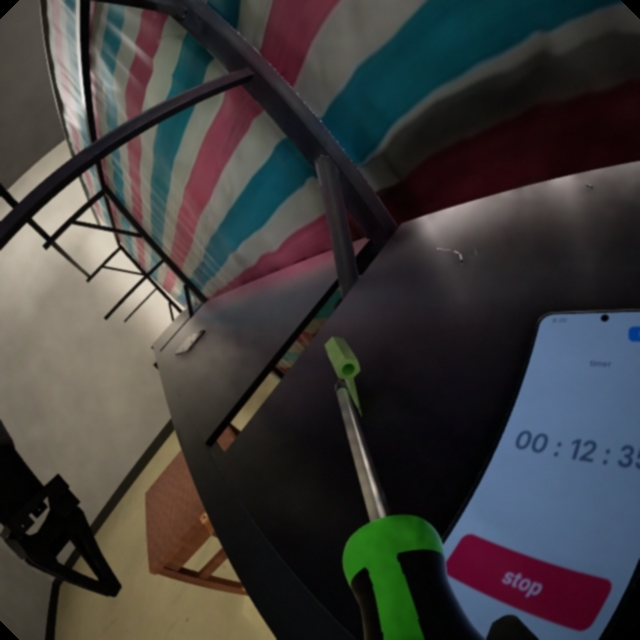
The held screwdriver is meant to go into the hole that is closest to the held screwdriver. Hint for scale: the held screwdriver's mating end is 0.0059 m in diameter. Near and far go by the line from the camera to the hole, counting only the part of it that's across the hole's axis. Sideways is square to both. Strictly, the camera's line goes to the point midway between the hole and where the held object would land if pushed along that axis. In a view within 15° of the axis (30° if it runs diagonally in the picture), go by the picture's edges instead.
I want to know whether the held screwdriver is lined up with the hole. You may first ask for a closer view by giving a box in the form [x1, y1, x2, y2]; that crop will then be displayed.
[280, 340, 380, 440]
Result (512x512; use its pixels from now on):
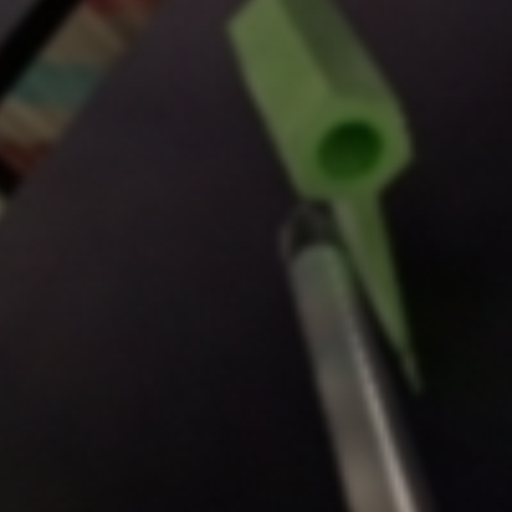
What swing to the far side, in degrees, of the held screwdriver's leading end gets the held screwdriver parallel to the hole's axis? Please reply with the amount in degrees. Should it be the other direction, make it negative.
-13
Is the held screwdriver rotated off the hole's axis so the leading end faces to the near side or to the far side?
Far side
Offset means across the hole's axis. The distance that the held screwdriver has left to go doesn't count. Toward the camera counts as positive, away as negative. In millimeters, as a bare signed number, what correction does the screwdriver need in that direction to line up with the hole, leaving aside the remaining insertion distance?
3.2
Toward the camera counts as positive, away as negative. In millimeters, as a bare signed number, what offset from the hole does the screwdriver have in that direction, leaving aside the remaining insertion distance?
-3.2
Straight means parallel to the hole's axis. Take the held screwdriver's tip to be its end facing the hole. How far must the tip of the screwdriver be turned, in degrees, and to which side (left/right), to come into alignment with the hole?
3 degrees, left
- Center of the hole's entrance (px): [350, 151]
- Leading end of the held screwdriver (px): [301, 213]
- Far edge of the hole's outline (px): [363, 176]
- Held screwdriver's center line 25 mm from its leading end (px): [331, 310]
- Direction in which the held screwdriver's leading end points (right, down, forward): [-0.05, -0.17, 0.98]
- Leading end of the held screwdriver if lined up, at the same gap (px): [354, 158]
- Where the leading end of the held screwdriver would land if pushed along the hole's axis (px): [298, 205]
